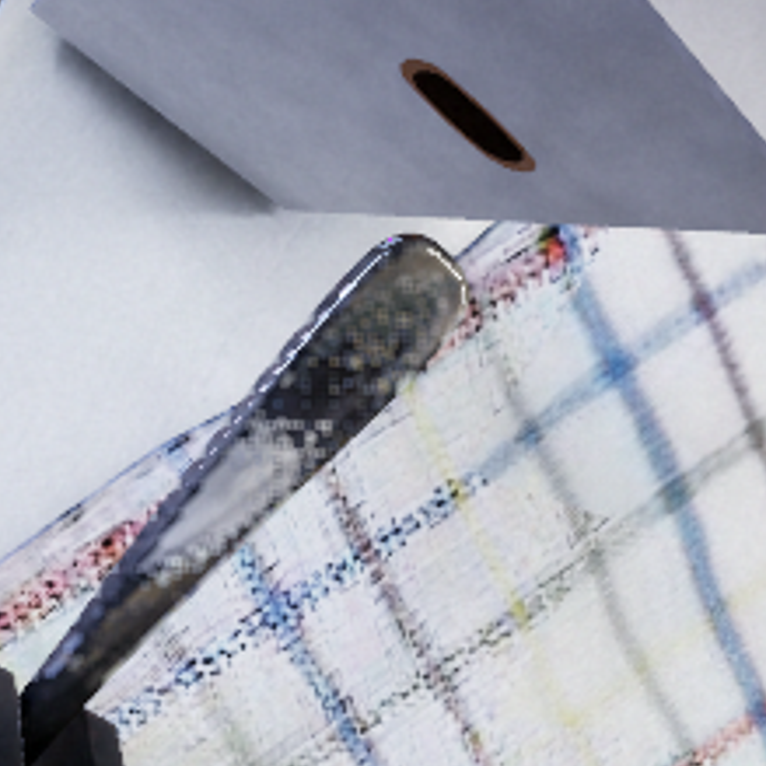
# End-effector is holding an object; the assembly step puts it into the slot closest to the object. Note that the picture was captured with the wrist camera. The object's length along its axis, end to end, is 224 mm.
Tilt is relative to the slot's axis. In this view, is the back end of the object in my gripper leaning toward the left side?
Yes
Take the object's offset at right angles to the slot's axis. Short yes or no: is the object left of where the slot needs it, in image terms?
No
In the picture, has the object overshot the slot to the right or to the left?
It has overshot to the right.
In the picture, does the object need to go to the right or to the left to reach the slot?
It needs to go to the left.
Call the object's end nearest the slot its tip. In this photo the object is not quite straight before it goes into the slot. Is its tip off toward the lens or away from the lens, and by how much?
Toward the lens, 4°
